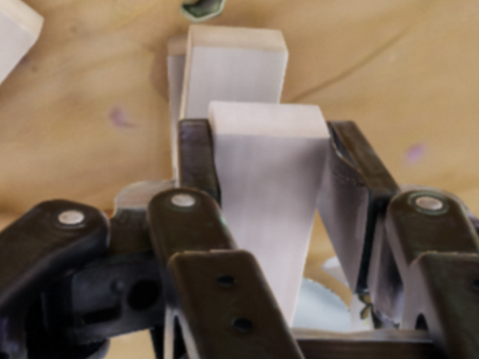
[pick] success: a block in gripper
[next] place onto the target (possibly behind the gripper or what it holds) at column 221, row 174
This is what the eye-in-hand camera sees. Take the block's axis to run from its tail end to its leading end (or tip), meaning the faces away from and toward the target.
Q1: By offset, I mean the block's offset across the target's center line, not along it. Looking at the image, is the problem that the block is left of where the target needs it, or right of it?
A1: It's right of it.

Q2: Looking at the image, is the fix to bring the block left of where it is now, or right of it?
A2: The fix is to bring it left.

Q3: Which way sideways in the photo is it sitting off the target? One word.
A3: right

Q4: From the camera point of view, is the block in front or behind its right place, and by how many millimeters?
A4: Behind, 2 mm

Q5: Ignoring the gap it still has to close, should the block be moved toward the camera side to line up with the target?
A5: Yes
